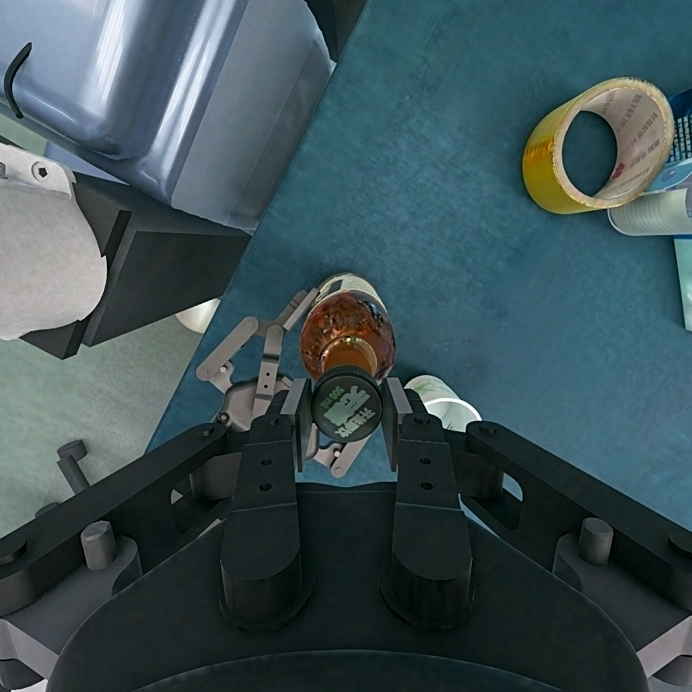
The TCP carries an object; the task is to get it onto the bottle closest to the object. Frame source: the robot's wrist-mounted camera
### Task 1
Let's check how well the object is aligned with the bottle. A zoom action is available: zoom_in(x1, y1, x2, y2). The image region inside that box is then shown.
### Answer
zoom_in(280, 310, 410, 440)
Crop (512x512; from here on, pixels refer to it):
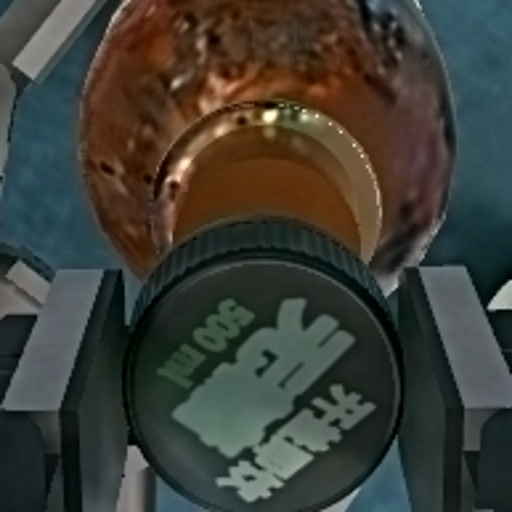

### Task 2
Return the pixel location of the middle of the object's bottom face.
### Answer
(261, 343)

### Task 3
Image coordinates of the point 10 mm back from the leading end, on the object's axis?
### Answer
(260, 370)

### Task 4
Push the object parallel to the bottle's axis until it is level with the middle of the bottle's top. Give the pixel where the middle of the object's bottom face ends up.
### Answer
(266, 267)

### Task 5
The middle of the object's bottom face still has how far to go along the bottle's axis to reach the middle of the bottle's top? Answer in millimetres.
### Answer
25 mm

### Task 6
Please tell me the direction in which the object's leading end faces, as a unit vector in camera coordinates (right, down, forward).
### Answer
[0.00, -0.16, 0.99]

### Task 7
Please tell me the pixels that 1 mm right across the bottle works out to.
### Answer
7.6

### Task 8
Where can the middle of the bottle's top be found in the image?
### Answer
(265, 249)

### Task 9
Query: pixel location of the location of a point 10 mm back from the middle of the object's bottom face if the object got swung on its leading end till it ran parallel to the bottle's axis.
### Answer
(258, 381)

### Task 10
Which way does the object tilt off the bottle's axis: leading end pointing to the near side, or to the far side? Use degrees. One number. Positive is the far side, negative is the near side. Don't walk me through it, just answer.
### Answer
7

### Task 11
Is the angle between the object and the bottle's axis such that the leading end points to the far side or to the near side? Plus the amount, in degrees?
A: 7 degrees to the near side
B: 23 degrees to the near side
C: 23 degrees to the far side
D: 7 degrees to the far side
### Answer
D

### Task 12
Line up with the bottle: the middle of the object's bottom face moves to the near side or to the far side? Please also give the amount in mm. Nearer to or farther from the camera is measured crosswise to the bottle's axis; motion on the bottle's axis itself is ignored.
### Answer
2 mm to the near side

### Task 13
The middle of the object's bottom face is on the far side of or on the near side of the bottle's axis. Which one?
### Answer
far side
